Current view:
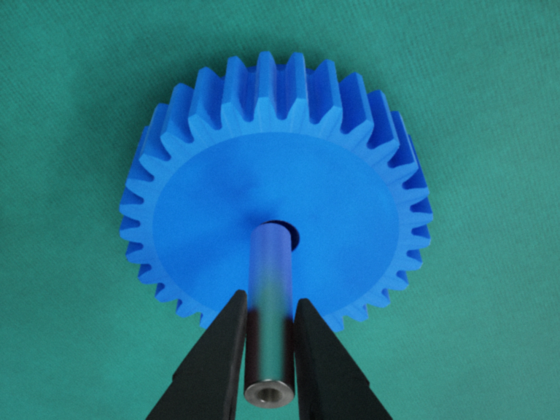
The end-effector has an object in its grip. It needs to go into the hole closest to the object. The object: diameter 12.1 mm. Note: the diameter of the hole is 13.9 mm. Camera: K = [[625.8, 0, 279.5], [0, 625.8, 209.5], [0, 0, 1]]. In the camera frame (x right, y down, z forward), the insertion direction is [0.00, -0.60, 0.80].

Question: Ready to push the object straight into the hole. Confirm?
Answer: Not yet. Tilt the object's back end 4° toward the viewer, pivoting on its leading end. Move the object 1.6 mm to the right and 6.4 mm away from the viewer. Then slide it straight in.
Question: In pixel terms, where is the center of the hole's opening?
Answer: [275, 238]
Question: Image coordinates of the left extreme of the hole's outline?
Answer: [253, 238]
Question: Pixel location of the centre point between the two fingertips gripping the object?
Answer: [269, 331]
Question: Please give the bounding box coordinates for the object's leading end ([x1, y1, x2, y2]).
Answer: [250, 222, 290, 251]
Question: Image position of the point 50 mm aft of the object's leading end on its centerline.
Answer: [269, 383]
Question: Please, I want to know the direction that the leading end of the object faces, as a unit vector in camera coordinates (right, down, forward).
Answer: [-0.01, -0.66, 0.75]
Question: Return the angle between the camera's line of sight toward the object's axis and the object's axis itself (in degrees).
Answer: 44°
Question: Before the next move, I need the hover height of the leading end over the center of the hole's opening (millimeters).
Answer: 6.8 mm
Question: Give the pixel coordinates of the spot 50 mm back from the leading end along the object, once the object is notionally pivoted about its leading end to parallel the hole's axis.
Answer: [269, 373]
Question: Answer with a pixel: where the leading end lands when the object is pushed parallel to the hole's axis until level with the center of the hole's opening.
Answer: [270, 222]
